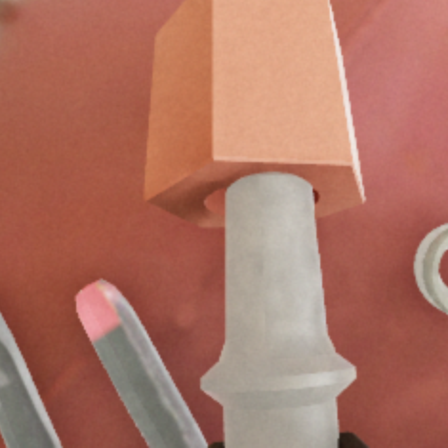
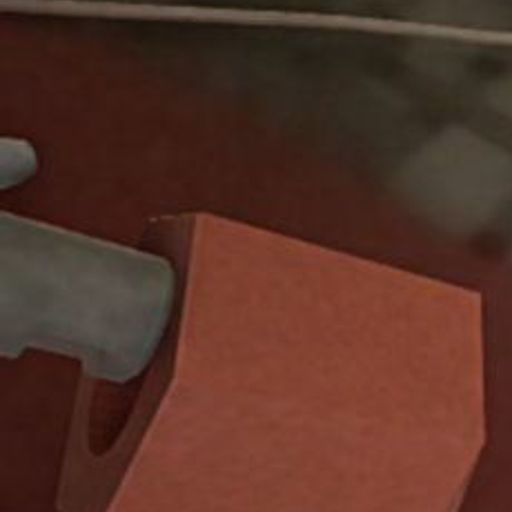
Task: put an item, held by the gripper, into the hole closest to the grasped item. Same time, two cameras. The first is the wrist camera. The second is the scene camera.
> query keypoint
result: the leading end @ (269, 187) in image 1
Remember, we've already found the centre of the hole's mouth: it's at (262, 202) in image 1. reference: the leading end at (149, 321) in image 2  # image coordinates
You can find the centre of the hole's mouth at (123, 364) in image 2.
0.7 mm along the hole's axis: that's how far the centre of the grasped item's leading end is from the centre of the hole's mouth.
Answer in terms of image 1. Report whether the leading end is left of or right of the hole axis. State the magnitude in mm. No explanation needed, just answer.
Right, 1.5 mm
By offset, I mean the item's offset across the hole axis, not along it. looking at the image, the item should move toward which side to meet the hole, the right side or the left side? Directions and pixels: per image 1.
the left side
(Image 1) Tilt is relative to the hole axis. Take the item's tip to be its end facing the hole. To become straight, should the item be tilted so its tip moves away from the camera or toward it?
It should be tilted so its tip moves toward the camera.
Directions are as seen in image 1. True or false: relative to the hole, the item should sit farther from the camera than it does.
True
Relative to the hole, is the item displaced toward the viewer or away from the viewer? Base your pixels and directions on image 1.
Toward the viewer
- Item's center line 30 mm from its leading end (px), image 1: (278, 363)
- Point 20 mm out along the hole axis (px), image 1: (267, 299)
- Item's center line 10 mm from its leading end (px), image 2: (67, 300)
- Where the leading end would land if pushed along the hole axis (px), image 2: (155, 322)
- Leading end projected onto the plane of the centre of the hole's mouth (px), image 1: (268, 184)
